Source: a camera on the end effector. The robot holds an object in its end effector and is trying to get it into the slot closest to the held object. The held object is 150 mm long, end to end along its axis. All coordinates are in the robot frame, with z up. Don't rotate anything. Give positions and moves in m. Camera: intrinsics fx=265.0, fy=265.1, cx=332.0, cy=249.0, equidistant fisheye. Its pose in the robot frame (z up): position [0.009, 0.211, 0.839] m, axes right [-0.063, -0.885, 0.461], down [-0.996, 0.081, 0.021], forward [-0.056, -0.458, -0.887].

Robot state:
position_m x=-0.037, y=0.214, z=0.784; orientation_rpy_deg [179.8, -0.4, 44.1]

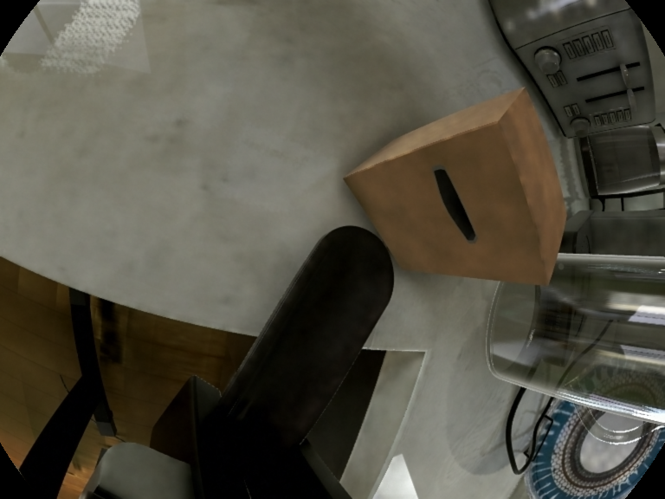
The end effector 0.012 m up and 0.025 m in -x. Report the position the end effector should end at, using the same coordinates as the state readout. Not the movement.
x=-0.062, y=0.214, z=0.796
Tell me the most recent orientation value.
[179.8, -0.4, 44.1]
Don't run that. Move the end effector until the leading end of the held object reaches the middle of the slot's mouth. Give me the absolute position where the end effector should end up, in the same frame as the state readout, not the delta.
x=-0.029, y=0.187, z=0.790
